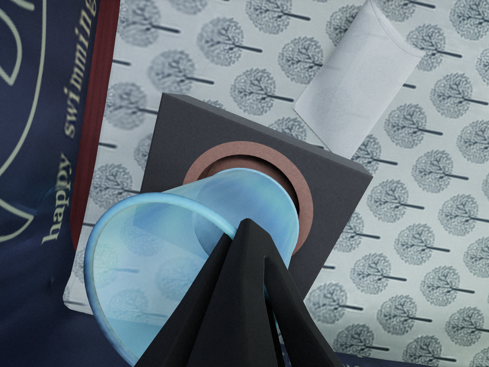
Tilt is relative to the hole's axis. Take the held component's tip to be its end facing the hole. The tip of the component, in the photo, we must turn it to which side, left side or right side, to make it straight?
left
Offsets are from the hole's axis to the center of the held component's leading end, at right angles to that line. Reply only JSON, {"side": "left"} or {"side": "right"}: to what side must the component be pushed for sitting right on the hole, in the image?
{"side": "left"}
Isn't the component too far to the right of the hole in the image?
Yes
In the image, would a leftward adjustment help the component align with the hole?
Yes
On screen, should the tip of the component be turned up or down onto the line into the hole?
up
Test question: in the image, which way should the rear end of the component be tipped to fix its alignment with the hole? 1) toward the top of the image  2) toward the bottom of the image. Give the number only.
2
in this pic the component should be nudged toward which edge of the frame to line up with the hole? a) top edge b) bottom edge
a
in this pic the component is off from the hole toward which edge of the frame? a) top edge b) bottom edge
b
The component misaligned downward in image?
Yes
